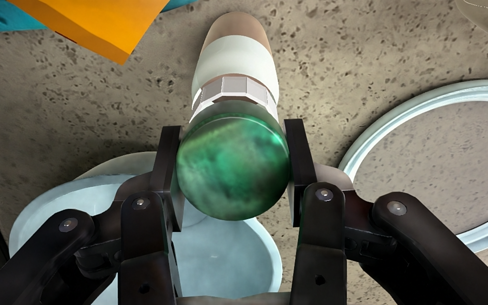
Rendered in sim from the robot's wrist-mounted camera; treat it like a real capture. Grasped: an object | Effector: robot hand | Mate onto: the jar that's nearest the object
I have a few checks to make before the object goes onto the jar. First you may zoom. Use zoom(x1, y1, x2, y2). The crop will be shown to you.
zoom(160, 60, 330, 230)
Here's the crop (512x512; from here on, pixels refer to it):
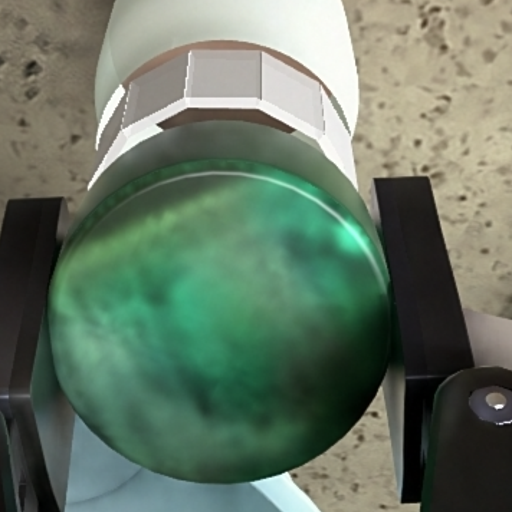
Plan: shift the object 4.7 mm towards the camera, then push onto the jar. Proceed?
No. Swing the object's back end 14° away from the camera, pivoting on its leading end. Then make that move, and push it straight on.
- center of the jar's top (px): x=223, y=217
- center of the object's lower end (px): x=223, y=277
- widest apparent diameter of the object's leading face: 316 px
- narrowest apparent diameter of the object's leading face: 297 px
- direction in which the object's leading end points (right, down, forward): [-0.01, -0.38, 0.93]
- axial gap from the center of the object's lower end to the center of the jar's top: 7.1 mm
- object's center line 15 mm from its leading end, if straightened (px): x=220, y=351
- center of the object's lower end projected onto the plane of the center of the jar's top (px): x=224, y=246
